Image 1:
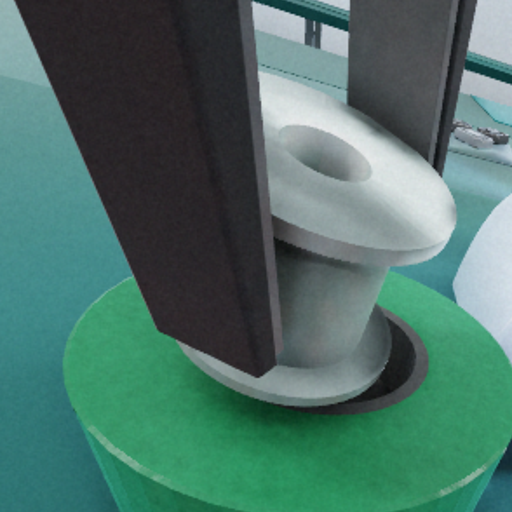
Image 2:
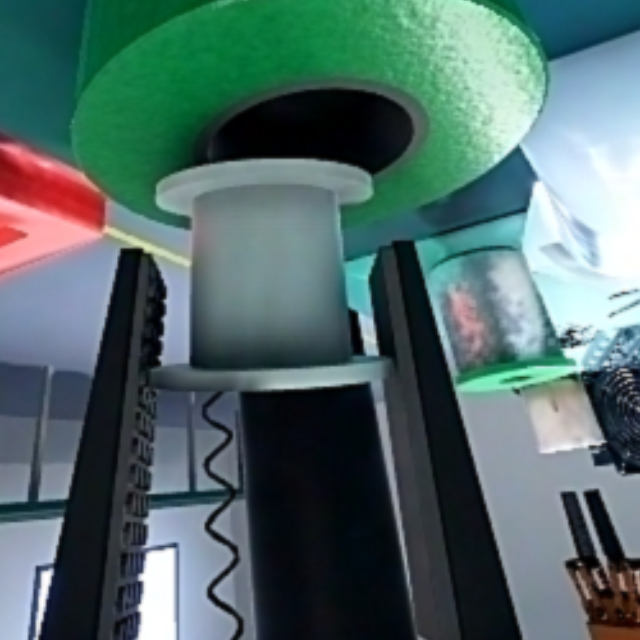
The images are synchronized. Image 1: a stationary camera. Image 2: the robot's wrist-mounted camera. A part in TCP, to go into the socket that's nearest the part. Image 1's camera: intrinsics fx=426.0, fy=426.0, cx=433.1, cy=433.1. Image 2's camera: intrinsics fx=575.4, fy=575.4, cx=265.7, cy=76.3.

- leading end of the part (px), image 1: (289, 322)
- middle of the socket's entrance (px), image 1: (325, 341)
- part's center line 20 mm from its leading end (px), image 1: (305, 250)
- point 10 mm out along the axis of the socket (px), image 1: (328, 309)
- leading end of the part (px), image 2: (264, 187)
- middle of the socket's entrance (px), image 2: (311, 148)
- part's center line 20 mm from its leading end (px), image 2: (267, 278)
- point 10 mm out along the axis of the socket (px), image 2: (317, 185)
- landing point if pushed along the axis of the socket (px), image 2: (260, 148)
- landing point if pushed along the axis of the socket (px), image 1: (288, 358)
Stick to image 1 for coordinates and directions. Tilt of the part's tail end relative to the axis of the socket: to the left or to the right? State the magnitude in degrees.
9° right
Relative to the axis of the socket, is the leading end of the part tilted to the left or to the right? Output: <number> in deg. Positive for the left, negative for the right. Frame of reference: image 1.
9
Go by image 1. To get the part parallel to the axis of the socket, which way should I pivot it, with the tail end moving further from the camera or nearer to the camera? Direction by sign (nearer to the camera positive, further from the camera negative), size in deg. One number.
-10
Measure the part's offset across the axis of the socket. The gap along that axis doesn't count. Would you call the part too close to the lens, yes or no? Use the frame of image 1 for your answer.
Yes
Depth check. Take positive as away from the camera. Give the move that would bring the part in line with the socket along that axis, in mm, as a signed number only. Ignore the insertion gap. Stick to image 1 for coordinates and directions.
+9
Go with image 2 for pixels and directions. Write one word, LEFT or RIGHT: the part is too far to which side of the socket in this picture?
LEFT
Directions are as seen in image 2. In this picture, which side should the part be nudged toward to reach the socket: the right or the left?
It should be nudged toward the right.
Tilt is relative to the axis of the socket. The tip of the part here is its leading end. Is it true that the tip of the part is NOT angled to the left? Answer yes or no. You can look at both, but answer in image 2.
yes
